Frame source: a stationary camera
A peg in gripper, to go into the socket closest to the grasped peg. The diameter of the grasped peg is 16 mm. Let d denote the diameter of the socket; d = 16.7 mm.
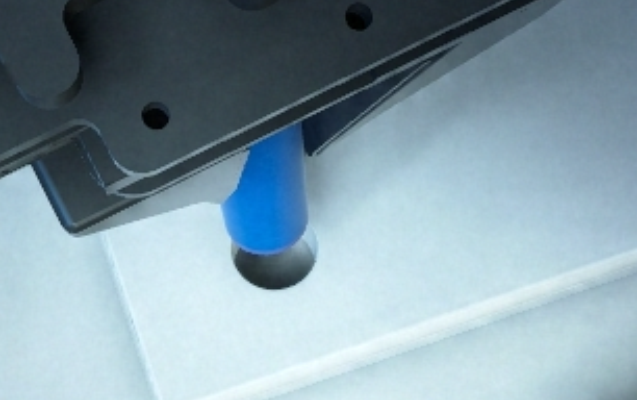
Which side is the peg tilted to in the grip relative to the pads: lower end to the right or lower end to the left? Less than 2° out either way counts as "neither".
neither
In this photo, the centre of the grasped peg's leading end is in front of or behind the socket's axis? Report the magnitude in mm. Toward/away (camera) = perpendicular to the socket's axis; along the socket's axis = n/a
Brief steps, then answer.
Lower end at (266,217), socket at (274,247)
Gap along the axis ≈ 8.0 mm
Pushed straight in, it lands at (266,229)
Its miss has a component of 18.1 px away from the viewer
Scale that way ≈ 4.89 px/mm
Offset = 18.1 / 4.89 = 3.7 mm
Final answer: 3.7 mm behind
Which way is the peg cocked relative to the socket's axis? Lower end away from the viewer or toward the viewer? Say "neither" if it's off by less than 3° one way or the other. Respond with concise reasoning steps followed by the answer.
If it were straight, the peg would be seen about 18° from end-on
It's seen about 25° from end-on
Its top leans 25 - 18 = 7° away from the viewer, so its lower end points toward the viewer
Final answer: toward
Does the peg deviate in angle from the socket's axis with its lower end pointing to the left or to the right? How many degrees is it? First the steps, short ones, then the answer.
Lower end at (266,217)
20 mm back along its center line: (258,168)
If it were straight, that would be at (265,181)
The difference has a component of 6.1 px to the left
At about 5.75 px/mm, that's 6.1 / 5.75 = 1.1 mm
Its top leans asin(1.1 / 20) = 3° that way, so its lower end points to the right
Final answer: 3° right
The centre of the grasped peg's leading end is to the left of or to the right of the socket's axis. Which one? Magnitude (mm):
1.4 mm left
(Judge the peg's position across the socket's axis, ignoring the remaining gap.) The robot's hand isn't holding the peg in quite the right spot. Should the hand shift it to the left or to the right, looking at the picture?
It should shift it to the right.
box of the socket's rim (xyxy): [231, 206, 317, 289]
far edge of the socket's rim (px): (273,206)
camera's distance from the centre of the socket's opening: 23.2 cm
